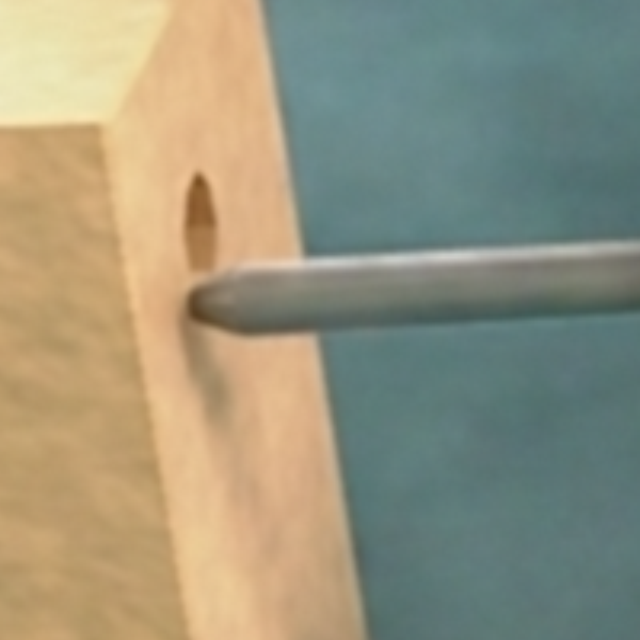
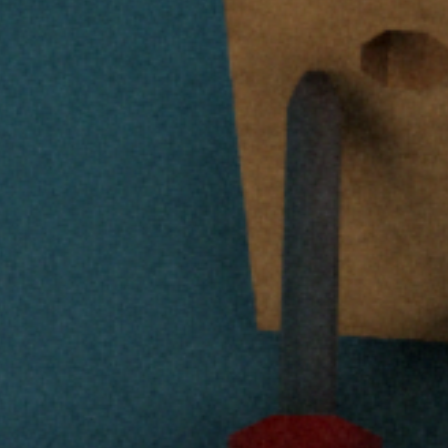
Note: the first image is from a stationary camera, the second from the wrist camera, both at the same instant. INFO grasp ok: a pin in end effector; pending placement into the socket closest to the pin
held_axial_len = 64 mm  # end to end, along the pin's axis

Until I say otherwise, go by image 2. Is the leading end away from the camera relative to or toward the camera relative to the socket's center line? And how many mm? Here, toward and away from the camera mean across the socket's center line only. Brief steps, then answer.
Image 2: leading end at [315, 76], socket at [405, 60]
Image 1: leading end at [189, 304], socket at [200, 231]
Let g be the gap along the axis, d the offset away from image 2's camera, and s the offset to the right in image 2
s ≈ -8.2 mm
In image 2 it looks 2.0 mm out along the axis: 0.8 g + 0.61 d + 0.02 s = 2.0
In image 1 it looks 5.3 mm across the axis (down is positive): 0.92 d - 0.4 s = 5.3
Solving: g = 1.0 mm, d = 2.2 mm
=> Away, 2.2 mm

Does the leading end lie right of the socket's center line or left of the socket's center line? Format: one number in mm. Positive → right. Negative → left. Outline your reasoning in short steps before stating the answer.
Leading end at [315, 76], socket at [405, 60]
Gap along the axis ≈ 1.0 mm
Pushed straight in, it lands at [316, 67]
Its miss has a component of 88.8 px left
Scale that way ≈ 10.87 px/mm
Offset = 88.8 / 10.87 = 8.2 mm
=> -8.2

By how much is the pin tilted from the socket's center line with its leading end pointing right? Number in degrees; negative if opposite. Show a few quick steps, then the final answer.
Leading end at [315, 76]
30 mm back along its center line: [308, 365]
If it were straight, that would be at [288, 364]
The difference has a component of 20.0 px right
At about 11.47 px/mm, that's 20.0 / 11.47 = 1.7 mm
Its back end leans asin(1.7 / 30) = 3° that way, so its leading end points left
=> -3

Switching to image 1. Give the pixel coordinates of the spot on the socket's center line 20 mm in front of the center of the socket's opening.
[464, 223]

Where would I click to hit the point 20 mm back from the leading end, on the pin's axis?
[458, 289]

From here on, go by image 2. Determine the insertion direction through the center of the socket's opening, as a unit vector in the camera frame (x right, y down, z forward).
[0.07, -0.94, 0.33]

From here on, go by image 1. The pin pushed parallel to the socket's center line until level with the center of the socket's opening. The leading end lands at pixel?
[176, 304]

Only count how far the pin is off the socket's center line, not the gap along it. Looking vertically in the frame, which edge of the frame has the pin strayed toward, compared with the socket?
The bottom edge

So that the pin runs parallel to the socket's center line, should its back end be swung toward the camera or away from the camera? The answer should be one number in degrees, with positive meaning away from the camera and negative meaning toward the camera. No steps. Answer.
-3

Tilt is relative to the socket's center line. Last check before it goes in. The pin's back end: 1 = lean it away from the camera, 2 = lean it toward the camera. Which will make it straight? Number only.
2
